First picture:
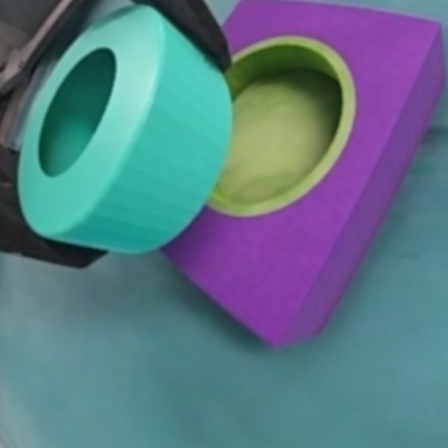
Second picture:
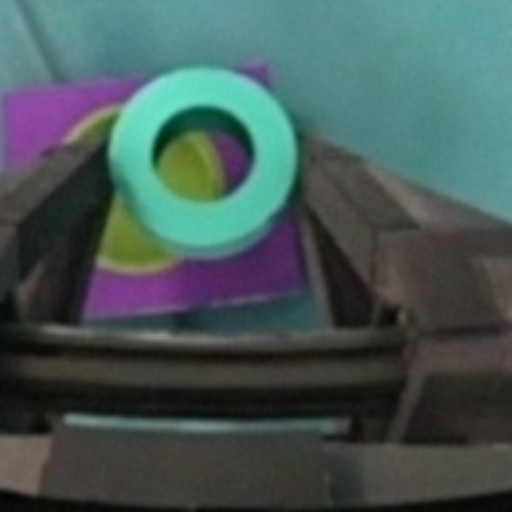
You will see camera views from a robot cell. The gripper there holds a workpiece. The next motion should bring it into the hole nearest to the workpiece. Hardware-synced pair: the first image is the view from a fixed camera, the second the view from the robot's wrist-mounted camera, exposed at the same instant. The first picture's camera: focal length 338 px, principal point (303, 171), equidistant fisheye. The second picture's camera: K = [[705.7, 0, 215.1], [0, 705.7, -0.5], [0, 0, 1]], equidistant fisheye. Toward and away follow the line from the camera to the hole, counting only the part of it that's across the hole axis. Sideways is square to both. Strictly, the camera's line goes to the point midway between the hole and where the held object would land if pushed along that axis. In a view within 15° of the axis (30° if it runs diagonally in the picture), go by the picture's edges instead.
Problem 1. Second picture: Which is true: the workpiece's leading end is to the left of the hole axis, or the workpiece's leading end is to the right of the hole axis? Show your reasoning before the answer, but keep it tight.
Leading end at (203, 175), hole at (135, 185)
Gap along the axis ≈ 21.0 mm
Pushed straight in, it lands at (204, 191)
Its miss has a component of 69.3 px to the right
Scale that way ≈ 3.55 px/mm
Offset = 69.3 / 3.55 = 19.5 mm
Answer: right

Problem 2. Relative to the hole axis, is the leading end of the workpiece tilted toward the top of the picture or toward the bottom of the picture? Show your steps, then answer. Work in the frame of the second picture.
Leading end at (203, 175)
10 mm back along its center line: (203, 164)
If it were straight, that would be at (203, 166)
The difference has a component of 2.5 px toward the top of the picture
At about 4.03 px/mm, that's 2.5 / 4.03 = 0.6 mm
Its tail end leans asin(0.6 / 10) = 3° that way, so its leading end points toward the bottom of the picture
Answer: down
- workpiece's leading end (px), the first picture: (146, 147)
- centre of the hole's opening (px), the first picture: (256, 116)
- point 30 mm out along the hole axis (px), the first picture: (175, 44)
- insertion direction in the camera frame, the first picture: [0.40, 0.32, 0.86]
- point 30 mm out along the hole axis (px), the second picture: (122, 161)
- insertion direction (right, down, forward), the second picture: [-0.01, 0.45, 0.89]
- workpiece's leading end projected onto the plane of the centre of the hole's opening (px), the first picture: (208, 178)
